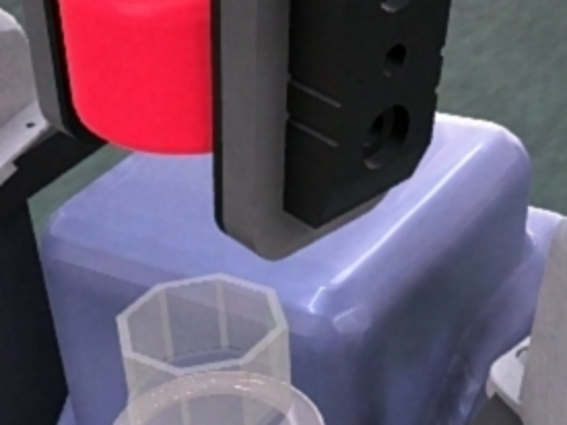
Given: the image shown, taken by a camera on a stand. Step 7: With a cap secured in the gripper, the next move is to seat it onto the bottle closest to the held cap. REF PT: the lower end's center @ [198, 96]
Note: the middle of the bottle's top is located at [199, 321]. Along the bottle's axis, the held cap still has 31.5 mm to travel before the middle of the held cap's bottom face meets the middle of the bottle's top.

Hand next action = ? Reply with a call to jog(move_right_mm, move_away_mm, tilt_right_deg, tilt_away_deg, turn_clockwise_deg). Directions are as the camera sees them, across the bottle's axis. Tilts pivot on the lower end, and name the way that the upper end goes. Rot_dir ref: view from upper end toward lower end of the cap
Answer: jog(-2.8, 0.0, -2, 3, 0)
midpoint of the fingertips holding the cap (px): [207, 112]
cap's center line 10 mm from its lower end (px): [194, 11]
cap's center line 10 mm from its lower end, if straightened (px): [190, 10]
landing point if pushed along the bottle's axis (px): [219, 319]
